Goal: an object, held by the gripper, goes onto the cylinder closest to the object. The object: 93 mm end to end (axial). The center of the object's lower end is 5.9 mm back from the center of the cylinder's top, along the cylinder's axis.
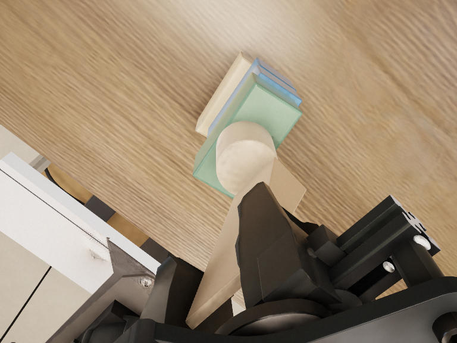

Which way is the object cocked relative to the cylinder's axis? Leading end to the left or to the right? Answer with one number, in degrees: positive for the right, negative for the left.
12

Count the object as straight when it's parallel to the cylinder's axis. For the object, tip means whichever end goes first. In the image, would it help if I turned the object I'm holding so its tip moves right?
No

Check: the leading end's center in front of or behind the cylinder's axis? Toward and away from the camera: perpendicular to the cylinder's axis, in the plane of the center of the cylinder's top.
behind

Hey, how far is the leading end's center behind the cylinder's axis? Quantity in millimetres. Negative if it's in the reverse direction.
9.8

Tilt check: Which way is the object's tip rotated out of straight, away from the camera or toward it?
The tip is rotated 11° away from the camera.

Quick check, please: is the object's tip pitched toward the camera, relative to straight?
No

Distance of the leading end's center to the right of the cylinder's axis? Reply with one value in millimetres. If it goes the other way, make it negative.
7.6
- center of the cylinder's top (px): (248, 169)
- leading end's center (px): (268, 191)
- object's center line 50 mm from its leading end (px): (247, 232)
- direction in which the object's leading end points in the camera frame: [0.23, -0.24, 0.94]
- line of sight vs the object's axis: 19 degrees
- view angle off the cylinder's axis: 22 degrees
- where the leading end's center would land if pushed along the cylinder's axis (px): (267, 185)
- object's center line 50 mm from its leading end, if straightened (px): (282, 251)
